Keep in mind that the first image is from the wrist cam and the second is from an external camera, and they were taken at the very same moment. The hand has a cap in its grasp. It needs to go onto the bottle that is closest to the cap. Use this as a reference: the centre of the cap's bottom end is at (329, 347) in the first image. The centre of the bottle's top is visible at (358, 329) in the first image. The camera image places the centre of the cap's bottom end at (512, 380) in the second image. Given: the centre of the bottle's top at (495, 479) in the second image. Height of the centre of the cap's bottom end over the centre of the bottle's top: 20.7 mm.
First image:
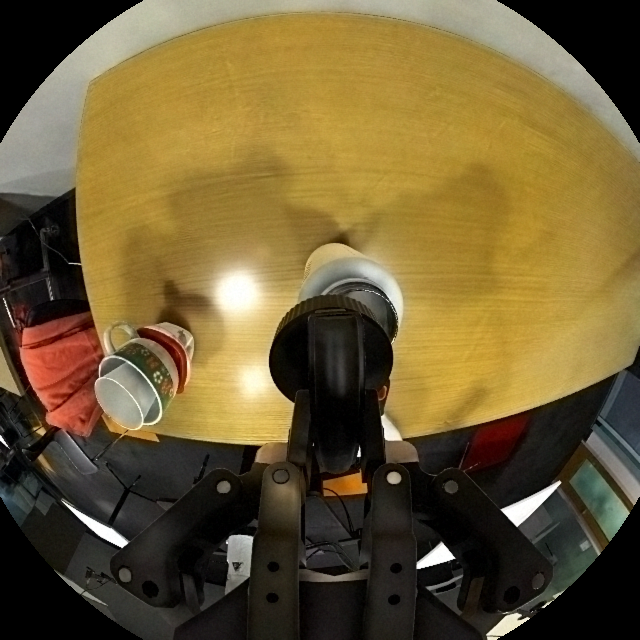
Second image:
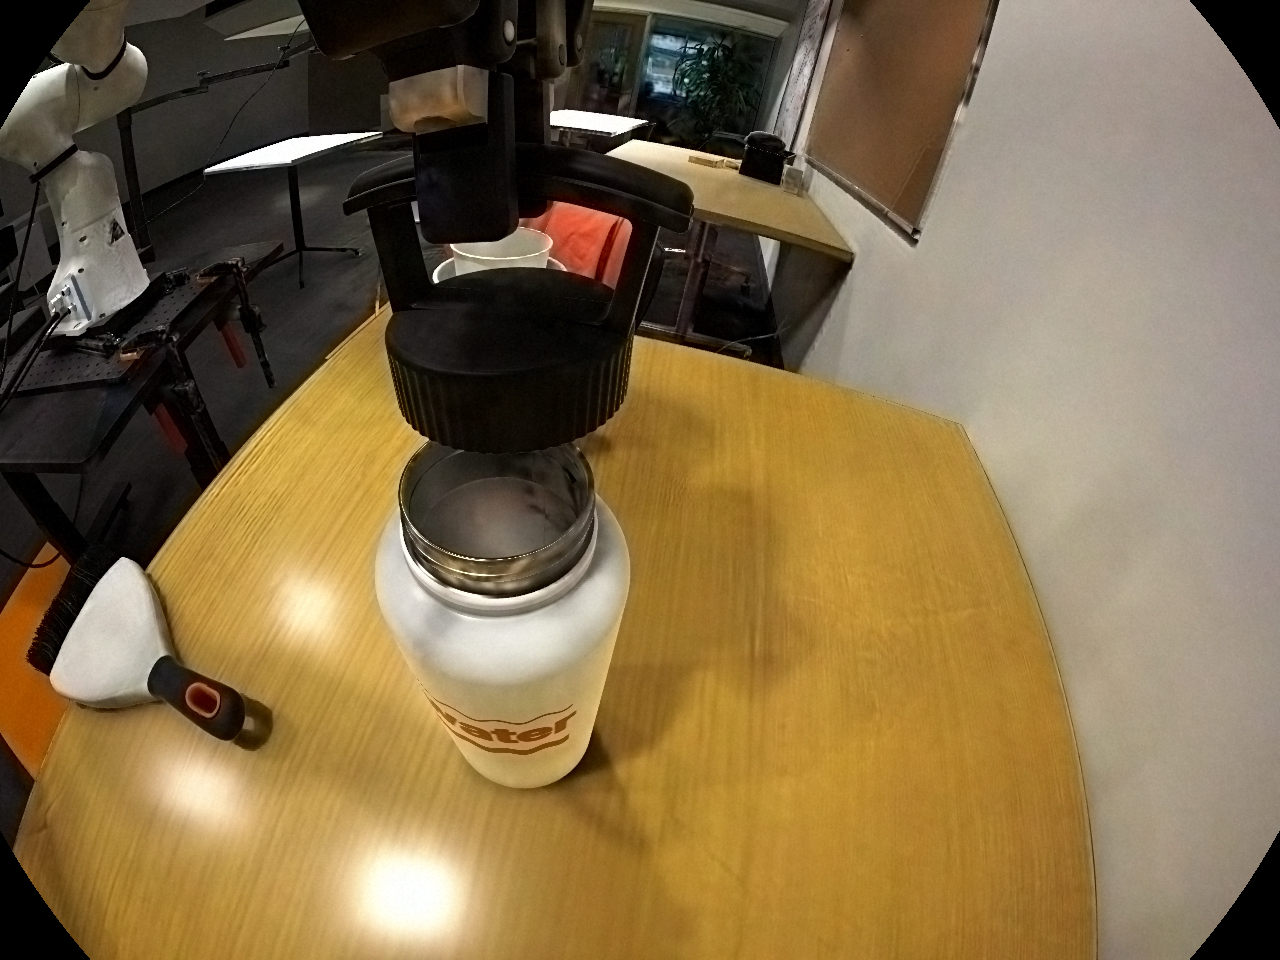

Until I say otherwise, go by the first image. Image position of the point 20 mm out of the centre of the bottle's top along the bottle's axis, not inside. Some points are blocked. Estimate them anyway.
(363, 342)

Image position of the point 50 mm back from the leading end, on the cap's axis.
(335, 402)

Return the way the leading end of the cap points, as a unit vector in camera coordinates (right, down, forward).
[-0.02, -0.40, 0.91]

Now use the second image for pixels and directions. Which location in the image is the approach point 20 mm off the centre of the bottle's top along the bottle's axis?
(491, 426)

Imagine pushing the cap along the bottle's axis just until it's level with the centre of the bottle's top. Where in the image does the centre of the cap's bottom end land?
(512, 433)

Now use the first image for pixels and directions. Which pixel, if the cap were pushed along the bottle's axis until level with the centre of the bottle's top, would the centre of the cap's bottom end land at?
(328, 333)

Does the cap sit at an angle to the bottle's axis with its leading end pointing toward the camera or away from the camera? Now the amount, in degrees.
Toward, 3°

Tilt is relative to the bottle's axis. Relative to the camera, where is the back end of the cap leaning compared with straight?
Away from the camera

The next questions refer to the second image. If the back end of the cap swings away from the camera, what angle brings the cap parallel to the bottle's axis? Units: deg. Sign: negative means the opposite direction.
-1

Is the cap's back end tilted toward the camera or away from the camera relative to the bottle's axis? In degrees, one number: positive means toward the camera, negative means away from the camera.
-1
